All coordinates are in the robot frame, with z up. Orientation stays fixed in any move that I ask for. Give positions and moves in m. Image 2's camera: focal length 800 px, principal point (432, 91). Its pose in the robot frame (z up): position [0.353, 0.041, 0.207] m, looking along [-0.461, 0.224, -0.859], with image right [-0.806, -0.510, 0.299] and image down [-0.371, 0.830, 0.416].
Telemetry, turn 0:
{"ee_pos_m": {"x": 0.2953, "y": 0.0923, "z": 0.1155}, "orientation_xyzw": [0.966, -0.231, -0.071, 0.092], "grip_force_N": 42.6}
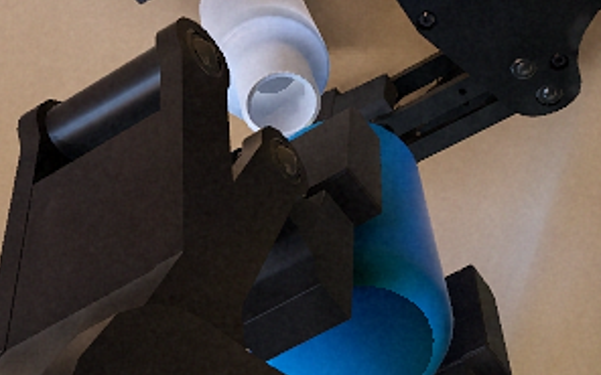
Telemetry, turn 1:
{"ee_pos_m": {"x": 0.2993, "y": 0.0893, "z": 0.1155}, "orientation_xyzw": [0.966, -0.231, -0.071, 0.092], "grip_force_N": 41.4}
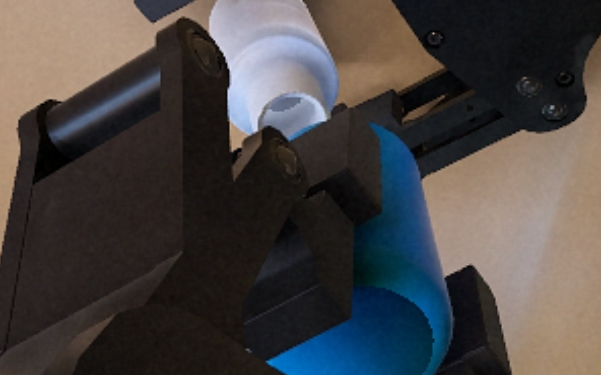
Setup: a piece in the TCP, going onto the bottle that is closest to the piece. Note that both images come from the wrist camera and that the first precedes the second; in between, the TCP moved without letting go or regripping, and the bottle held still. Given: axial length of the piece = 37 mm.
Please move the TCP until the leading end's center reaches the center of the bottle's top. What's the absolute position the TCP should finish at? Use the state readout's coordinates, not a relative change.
{"x": 0.2993, "y": 0.0956, "z": 0.0798}
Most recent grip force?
41.4 N
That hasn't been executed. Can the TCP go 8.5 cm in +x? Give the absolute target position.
{"x": 0.3843, "y": 0.0893, "z": 0.1155}
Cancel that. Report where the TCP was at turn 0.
{"x": 0.2953, "y": 0.0923, "z": 0.1155}
